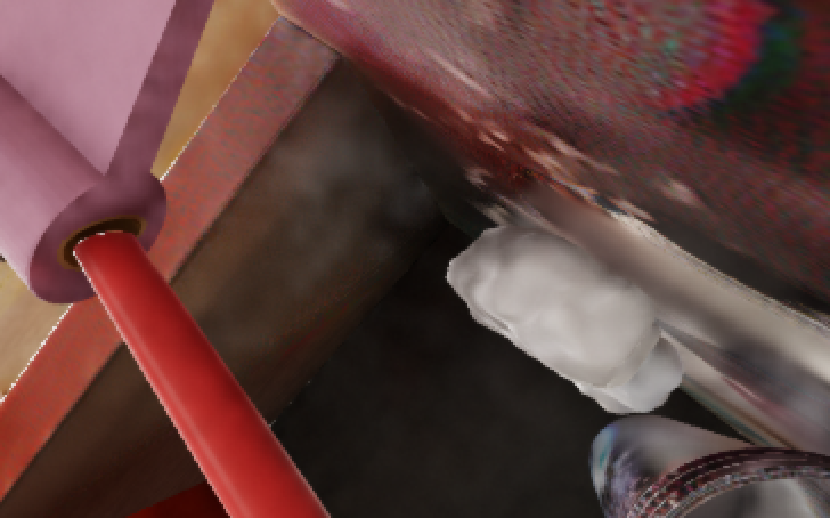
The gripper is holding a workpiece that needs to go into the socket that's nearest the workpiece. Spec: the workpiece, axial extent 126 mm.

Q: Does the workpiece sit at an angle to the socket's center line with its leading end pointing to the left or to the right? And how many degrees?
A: right, 8°

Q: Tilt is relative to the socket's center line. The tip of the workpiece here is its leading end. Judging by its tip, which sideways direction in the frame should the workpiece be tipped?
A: Left

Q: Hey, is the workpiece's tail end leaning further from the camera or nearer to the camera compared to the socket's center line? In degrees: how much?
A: further, 3°

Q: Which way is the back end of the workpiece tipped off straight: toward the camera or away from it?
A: The back end is tipped away from the camera.

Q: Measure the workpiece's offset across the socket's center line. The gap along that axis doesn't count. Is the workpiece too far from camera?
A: No

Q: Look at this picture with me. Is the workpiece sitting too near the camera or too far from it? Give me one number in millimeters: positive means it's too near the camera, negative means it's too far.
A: +3.7 mm
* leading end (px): (101, 241)
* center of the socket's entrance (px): (102, 242)
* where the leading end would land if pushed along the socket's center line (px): (95, 235)
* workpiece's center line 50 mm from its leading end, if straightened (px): (283, 435)
